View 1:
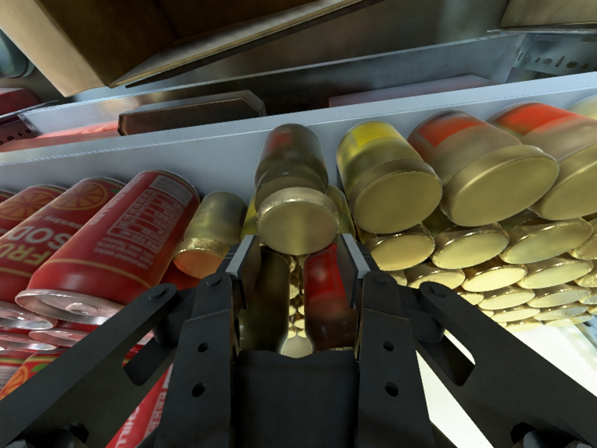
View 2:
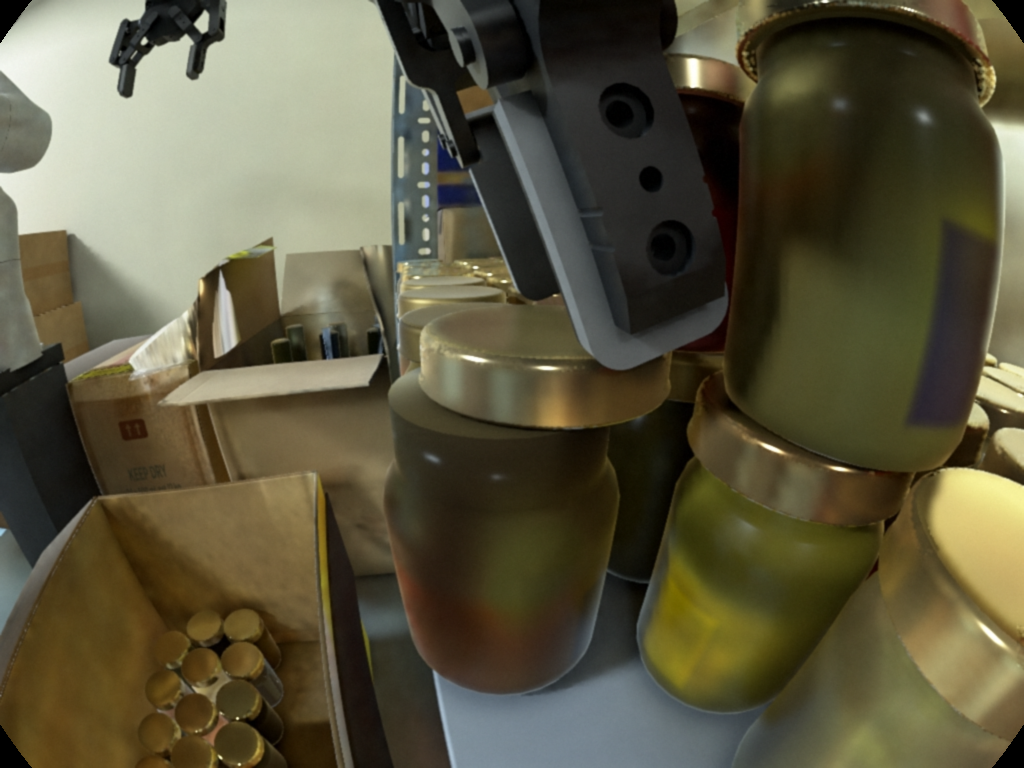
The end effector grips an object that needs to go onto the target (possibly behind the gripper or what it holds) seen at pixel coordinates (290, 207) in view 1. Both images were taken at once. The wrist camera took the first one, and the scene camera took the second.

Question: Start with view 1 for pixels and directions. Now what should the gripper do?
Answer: Move the object 5 mm left and 10 mm closer to the camera. Then slide it straight on.
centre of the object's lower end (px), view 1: (297, 219)
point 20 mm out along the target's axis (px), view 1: (289, 232)
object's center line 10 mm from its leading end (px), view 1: (298, 231)
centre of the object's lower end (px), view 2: (544, 375)
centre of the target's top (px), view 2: (500, 386)
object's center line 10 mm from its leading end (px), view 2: (546, 327)
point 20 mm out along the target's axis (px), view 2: (500, 282)
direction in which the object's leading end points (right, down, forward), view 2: [-0.01, 0.94, 0.35]
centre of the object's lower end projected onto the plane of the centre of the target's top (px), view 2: (544, 376)
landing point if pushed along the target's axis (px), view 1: (297, 219)
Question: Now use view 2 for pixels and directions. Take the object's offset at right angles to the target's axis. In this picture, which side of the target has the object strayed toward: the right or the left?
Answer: It has strayed toward the right.
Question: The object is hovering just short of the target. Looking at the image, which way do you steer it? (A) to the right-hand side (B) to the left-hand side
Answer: B
